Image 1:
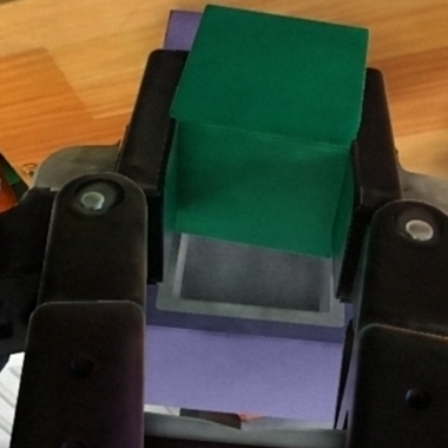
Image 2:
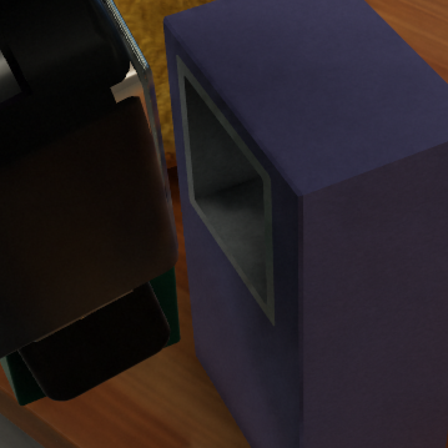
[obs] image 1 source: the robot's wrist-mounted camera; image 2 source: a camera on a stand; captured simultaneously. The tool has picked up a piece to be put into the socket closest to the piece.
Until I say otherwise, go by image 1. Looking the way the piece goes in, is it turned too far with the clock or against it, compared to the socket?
With it
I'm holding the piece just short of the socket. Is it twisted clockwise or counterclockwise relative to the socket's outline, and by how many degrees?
Clockwise, 6 degrees.
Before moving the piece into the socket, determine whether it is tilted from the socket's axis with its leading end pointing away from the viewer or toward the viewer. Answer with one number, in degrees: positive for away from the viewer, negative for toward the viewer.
-1
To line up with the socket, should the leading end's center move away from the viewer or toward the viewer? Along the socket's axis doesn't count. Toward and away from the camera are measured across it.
Toward
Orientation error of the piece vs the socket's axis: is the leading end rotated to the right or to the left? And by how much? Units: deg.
0°
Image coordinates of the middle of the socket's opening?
(256, 240)
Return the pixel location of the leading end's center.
(262, 184)
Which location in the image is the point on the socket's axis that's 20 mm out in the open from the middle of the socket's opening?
(263, 176)
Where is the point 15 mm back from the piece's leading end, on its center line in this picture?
(268, 129)
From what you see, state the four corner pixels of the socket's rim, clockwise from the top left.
(191, 175), (331, 189), (330, 313), (171, 298)
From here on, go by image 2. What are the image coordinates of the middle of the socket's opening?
(225, 190)
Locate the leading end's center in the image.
(141, 228)
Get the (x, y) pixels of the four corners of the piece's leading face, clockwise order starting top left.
(100, 112), (173, 234), (182, 342), (115, 224)
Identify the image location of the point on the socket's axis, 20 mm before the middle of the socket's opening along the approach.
(117, 230)
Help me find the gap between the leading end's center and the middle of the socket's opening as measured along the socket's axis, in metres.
0.0157
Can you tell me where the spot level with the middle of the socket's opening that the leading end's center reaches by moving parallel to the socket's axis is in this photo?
(225, 198)
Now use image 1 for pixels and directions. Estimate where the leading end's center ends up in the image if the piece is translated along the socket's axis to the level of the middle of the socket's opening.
(257, 233)
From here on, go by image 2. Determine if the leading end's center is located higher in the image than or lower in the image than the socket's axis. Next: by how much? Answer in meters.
0.0012 m lower
